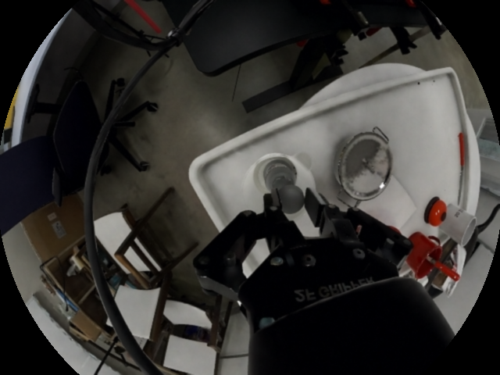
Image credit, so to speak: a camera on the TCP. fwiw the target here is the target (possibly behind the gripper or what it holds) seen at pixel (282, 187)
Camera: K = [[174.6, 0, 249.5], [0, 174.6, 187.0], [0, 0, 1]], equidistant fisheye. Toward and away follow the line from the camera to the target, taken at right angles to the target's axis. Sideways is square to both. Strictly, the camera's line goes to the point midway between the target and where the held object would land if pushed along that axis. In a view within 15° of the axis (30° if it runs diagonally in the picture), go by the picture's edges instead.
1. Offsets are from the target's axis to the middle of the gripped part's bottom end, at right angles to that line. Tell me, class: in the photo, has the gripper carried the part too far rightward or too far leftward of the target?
It has carried it too far rightward.
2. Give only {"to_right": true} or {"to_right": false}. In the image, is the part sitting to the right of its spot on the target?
{"to_right": true}
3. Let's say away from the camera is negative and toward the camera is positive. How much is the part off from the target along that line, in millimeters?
-6.0 mm
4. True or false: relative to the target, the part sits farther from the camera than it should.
True
